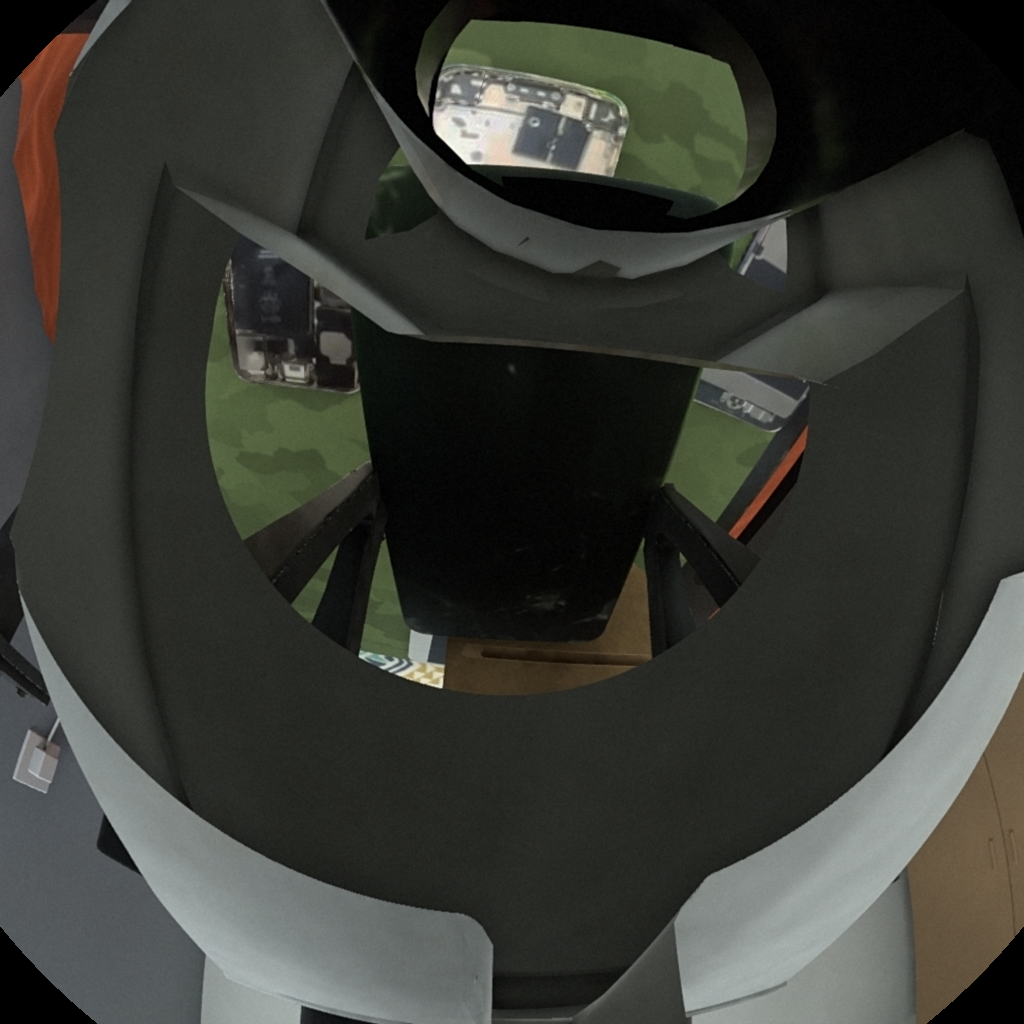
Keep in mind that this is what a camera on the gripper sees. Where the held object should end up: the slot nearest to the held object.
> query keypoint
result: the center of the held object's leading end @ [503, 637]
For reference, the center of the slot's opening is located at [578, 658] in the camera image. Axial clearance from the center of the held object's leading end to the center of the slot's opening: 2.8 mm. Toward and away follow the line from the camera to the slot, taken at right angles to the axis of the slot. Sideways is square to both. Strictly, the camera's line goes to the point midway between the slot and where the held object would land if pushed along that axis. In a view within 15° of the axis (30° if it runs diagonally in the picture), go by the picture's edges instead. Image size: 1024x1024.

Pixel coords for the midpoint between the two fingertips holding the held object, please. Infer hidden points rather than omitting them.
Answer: [517, 489]
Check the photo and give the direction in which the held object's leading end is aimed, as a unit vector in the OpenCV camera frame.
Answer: [-0.06, 0.71, 0.70]
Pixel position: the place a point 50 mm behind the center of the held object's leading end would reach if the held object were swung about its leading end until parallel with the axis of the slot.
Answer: [525, 555]
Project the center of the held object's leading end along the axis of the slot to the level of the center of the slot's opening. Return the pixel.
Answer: [502, 641]
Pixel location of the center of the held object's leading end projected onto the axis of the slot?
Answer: [580, 655]
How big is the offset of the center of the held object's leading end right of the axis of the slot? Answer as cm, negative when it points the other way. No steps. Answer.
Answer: -3.0
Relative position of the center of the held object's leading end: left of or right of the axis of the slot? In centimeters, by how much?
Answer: Left, 3.0 cm
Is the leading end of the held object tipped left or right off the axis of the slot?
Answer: Right
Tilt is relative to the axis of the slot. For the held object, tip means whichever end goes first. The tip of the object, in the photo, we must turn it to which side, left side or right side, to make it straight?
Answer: left
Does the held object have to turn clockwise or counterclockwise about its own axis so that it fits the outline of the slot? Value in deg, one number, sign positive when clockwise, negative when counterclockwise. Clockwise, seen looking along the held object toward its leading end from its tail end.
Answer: 0
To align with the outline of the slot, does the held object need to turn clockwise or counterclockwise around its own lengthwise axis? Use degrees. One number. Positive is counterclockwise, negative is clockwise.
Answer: 0
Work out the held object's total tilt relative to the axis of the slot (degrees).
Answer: 5°
